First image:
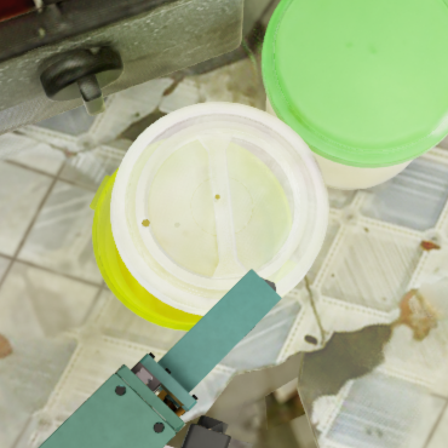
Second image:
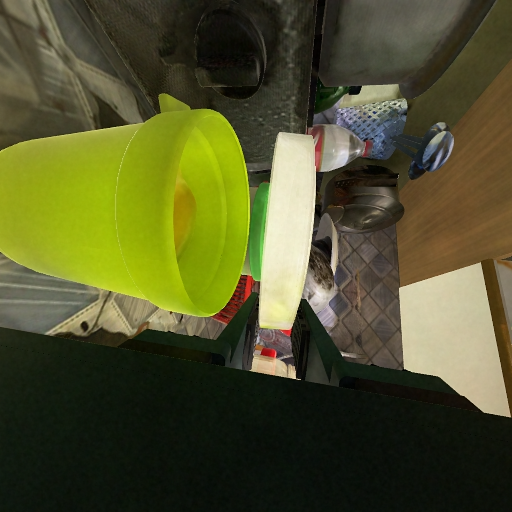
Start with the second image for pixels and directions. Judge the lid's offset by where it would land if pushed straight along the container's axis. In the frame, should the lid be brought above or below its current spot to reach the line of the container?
Above

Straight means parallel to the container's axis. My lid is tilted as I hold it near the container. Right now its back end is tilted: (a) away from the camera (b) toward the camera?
a

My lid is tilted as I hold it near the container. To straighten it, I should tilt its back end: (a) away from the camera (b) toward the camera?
b

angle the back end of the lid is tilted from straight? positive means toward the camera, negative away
-6°

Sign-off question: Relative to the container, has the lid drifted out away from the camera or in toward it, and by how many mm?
Out away from the camera, 16.9 mm

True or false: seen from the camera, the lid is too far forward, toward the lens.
False

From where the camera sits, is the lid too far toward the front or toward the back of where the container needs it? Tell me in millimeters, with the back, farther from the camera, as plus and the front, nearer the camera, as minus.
+16.9 mm
